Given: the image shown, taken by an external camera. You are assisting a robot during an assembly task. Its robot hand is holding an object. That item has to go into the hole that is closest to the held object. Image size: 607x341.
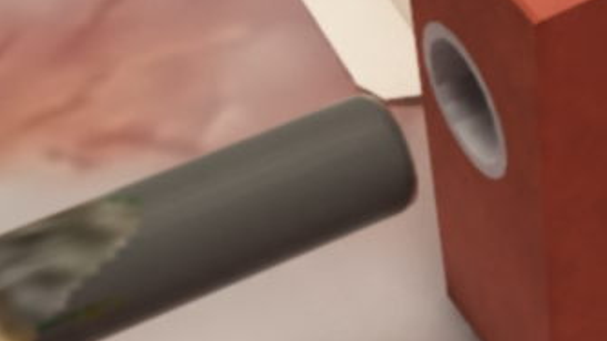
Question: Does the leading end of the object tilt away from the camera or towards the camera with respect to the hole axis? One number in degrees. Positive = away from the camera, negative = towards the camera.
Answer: 6.6
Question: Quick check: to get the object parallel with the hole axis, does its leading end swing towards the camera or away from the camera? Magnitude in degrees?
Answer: Towards, 6.6 degrees
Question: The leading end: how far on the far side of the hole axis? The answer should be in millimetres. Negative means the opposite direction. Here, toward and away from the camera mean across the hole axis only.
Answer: 3.2
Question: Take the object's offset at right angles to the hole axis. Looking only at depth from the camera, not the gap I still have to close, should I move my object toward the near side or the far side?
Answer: Toward the near side.
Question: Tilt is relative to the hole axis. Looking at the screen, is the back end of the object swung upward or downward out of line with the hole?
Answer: upward
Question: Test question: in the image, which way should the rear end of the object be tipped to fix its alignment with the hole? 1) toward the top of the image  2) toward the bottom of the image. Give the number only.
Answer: 2
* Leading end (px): (387, 150)
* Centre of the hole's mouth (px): (463, 101)
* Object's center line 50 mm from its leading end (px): (23, 298)
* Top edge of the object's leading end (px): (363, 92)
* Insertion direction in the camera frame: [0.88, -0.42, 0.21]
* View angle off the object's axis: 69.2 degrees
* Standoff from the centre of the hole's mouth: 11.1 mm
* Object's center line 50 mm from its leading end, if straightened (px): (27, 315)
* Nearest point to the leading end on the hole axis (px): (387, 135)
